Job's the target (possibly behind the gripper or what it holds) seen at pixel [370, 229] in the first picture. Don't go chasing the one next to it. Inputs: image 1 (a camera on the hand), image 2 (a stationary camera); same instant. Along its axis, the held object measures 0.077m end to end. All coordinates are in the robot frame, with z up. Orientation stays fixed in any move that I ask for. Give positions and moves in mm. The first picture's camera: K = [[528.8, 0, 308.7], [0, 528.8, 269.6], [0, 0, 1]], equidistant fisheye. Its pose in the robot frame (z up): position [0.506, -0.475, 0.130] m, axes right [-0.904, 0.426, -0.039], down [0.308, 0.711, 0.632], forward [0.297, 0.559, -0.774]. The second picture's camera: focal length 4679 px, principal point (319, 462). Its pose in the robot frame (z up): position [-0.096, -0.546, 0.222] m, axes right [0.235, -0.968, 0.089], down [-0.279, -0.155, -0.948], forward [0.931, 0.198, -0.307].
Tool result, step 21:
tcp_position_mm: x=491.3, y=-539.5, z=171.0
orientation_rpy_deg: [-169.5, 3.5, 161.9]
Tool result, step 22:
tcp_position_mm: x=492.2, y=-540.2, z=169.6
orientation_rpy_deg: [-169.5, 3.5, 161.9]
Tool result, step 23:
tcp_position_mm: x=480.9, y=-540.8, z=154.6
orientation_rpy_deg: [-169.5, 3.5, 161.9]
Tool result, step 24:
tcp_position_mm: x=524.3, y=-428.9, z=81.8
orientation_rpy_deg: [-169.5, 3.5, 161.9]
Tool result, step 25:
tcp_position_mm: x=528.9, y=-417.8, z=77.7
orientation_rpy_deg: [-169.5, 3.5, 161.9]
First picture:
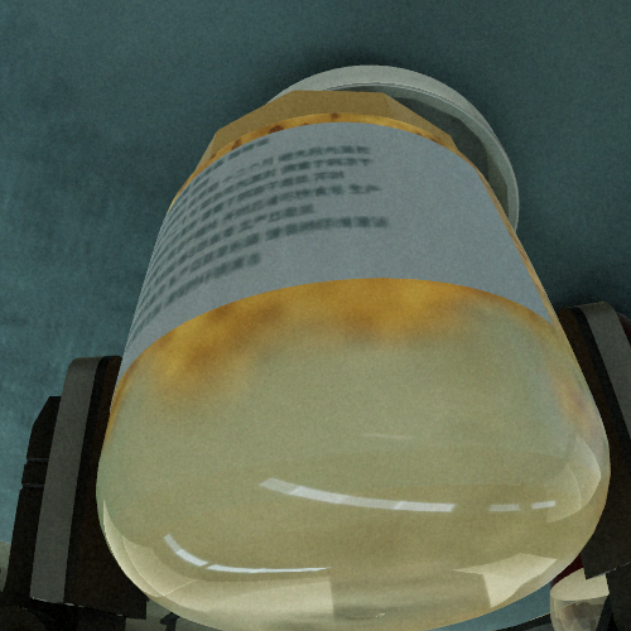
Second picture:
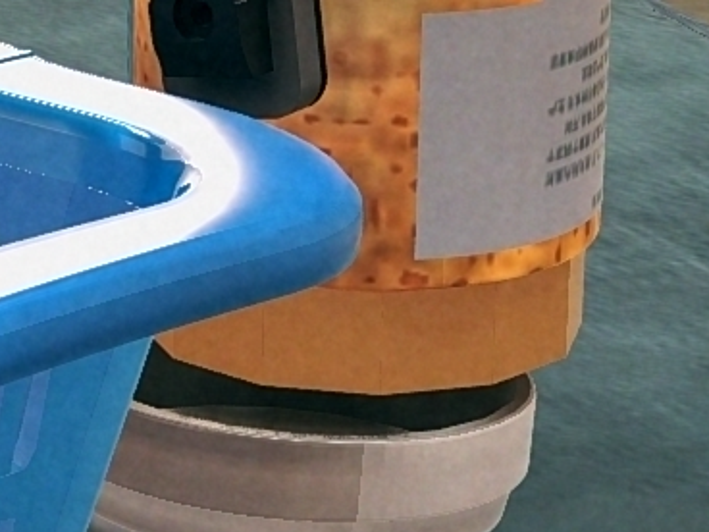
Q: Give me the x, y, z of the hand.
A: x=528.9, y=-417.8, z=77.7

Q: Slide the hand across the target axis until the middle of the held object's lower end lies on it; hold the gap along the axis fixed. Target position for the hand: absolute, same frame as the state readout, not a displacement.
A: x=522.4, y=-409.6, z=77.7
